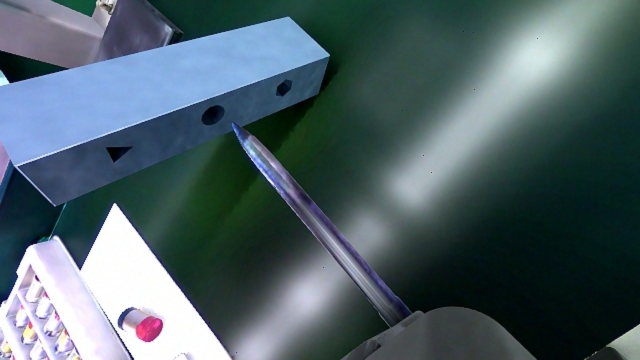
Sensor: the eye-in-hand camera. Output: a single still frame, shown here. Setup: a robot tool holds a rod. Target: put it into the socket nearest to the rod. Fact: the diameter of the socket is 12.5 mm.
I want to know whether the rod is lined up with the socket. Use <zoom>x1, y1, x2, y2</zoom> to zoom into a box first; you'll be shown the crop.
<zoom>170, 70, 270, 170</zoom>
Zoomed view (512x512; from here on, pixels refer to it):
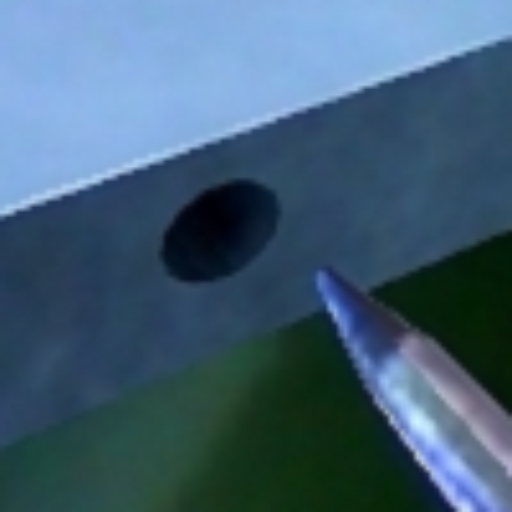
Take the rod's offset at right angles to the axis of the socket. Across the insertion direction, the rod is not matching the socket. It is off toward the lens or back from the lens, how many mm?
Toward the lens, 2 mm.
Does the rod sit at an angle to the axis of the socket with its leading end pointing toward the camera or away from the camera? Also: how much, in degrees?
1.0° away
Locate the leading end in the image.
[324, 275]
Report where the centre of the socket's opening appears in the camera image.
[221, 233]
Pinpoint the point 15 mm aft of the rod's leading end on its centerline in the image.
[419, 387]
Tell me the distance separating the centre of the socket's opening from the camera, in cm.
16.0 cm
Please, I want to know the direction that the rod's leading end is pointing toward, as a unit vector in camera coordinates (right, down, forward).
[-0.64, -0.71, 0.29]
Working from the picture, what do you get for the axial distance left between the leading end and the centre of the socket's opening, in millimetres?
11
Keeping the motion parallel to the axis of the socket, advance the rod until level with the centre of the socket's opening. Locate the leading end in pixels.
[254, 193]
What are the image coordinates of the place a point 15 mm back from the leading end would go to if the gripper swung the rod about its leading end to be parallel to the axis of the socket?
[419, 389]
